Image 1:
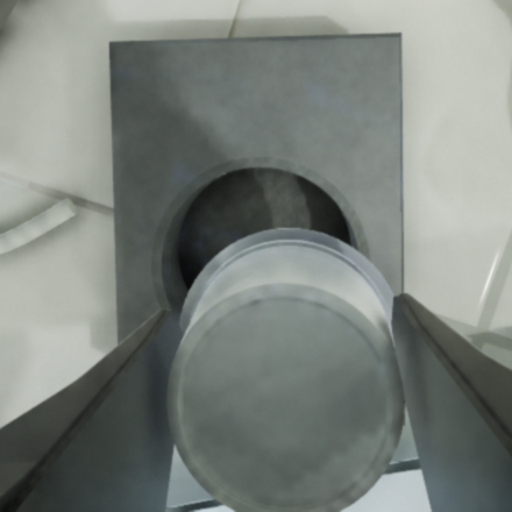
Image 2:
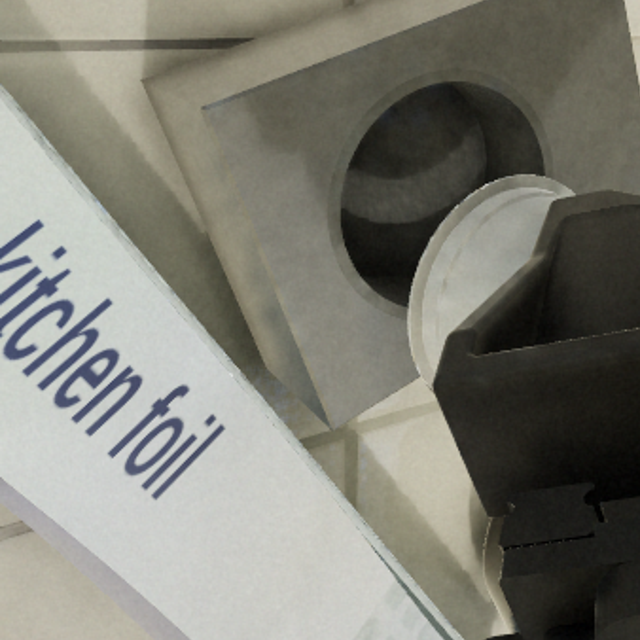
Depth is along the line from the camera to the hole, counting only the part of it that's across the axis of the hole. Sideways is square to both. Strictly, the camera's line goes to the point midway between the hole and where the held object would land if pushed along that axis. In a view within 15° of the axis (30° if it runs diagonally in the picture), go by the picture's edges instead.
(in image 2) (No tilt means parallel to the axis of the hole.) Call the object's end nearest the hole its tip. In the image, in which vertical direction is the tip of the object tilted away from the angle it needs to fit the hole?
Down
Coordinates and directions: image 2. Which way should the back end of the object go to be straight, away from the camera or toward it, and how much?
Toward the camera, 2 degrees.
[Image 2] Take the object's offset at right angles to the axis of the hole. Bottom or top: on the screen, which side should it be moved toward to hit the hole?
top
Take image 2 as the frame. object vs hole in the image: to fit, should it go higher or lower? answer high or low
high
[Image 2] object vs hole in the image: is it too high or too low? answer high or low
low
